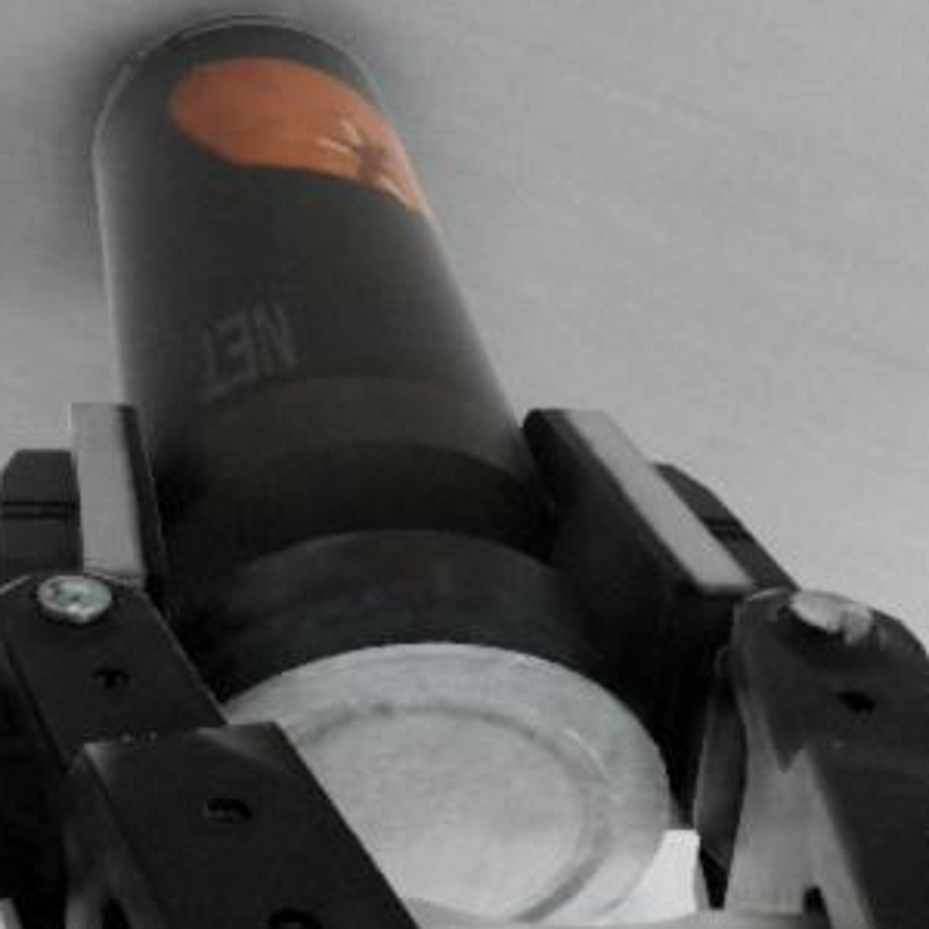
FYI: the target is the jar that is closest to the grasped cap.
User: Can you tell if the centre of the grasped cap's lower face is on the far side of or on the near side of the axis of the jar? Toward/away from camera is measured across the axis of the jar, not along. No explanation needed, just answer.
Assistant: near side
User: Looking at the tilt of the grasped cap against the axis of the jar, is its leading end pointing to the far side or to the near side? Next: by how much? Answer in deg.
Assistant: 0 degrees
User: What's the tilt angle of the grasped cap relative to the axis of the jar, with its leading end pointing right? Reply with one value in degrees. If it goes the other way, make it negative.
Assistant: 0
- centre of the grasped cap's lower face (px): (373, 706)
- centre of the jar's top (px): (354, 604)
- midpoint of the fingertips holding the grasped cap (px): (317, 487)
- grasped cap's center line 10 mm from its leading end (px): (397, 803)
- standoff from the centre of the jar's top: 14.8 mm
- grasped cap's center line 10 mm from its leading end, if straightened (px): (397, 804)
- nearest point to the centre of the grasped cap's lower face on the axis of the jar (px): (386, 730)
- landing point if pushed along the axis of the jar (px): (342, 580)
